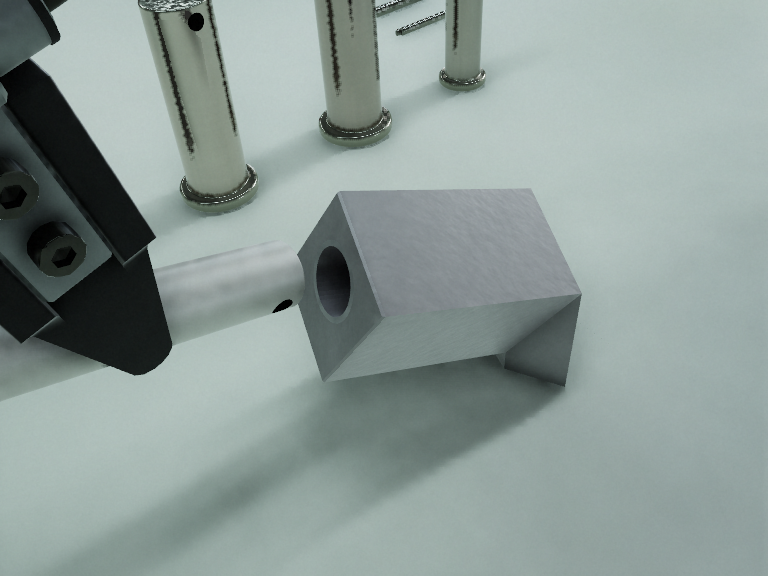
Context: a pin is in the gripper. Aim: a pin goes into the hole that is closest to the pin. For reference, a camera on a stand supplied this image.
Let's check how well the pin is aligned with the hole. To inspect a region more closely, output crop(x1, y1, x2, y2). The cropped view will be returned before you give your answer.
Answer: crop(80, 100, 400, 420)
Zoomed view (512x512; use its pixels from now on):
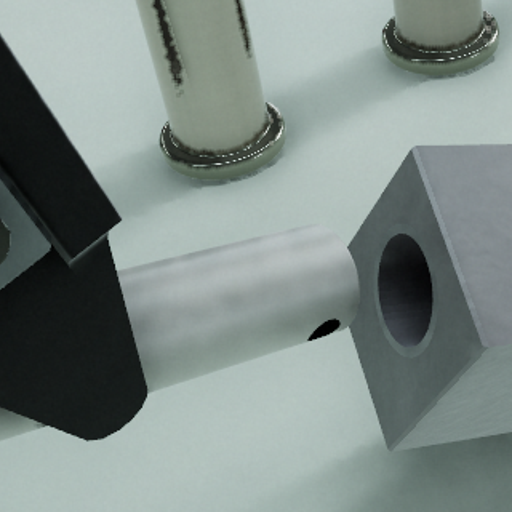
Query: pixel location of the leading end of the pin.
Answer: [325, 277]
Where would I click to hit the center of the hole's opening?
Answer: [404, 290]
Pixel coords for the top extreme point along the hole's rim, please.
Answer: [399, 233]
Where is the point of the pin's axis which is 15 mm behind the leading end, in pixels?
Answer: [221, 307]
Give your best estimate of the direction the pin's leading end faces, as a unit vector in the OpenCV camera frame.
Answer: [0.70, -0.23, 0.68]
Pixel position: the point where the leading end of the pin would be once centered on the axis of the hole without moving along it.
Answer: [337, 296]
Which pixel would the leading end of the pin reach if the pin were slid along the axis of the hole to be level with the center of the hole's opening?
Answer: [391, 272]
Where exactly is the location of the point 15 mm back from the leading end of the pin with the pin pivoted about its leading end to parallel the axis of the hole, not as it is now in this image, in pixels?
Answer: [206, 286]
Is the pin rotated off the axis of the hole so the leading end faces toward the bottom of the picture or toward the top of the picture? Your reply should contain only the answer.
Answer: up
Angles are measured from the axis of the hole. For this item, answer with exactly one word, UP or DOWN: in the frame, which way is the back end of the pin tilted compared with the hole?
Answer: DOWN
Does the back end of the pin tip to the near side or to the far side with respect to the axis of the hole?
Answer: near side
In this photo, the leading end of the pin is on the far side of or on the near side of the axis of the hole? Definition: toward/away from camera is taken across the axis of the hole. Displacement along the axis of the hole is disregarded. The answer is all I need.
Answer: far side
